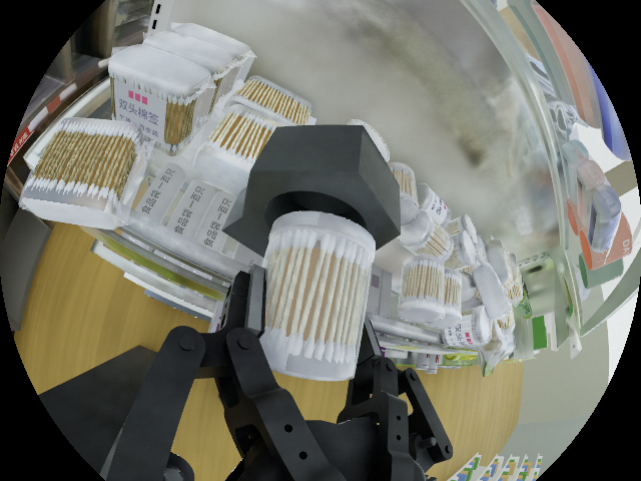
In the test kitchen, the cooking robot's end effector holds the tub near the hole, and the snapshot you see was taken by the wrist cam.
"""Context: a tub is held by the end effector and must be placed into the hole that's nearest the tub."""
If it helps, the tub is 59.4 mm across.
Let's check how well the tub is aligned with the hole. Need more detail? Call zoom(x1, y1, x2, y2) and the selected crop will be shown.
zoom(150, 90, 460, 400)
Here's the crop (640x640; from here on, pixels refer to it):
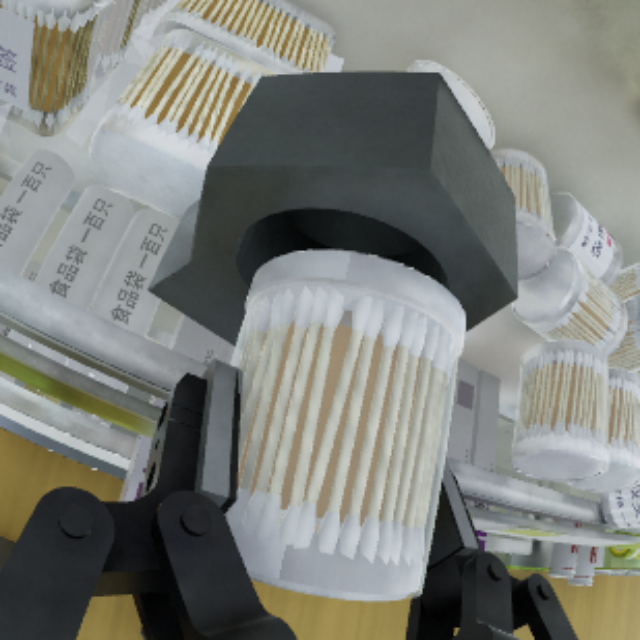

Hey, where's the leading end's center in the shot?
[357, 308]

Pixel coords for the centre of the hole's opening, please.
[339, 283]

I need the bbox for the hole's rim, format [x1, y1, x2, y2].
[235, 208, 448, 336]

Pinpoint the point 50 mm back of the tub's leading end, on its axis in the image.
[318, 490]

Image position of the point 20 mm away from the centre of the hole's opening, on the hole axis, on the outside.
[324, 348]

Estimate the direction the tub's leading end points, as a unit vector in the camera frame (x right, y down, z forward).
[0.19, -0.88, 0.42]

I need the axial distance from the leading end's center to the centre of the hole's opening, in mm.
5.1 mm

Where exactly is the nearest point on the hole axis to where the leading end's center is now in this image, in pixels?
[335, 299]

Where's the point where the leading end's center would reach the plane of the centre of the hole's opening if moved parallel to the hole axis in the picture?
[361, 293]

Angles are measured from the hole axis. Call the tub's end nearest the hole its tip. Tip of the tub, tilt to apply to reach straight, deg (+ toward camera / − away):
-5°

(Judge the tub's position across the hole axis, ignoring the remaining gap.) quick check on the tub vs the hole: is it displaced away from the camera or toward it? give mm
away from the camera, 2.6 mm

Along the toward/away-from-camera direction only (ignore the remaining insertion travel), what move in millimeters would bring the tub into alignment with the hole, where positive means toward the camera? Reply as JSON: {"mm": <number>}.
{"mm": 2.6}
